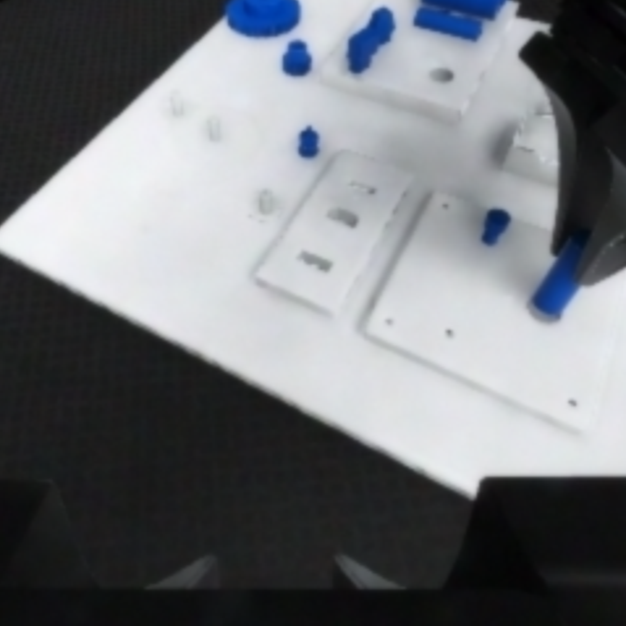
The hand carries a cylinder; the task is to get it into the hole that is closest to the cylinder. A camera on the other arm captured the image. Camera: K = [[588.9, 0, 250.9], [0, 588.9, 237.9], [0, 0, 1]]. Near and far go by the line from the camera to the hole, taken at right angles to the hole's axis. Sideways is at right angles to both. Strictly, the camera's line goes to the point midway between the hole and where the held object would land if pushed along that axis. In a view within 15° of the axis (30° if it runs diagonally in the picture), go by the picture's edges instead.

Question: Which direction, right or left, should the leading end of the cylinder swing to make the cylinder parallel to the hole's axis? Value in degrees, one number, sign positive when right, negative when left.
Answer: 1
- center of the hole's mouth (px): [544, 308]
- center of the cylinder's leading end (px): [548, 302]
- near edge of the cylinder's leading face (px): [541, 312]
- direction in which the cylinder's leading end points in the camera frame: [0.00, 0.64, 0.77]
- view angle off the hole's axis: 39 degrees
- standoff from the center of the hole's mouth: 0.50 cm
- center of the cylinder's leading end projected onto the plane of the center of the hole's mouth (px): [544, 307]
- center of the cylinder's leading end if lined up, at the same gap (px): [547, 303]
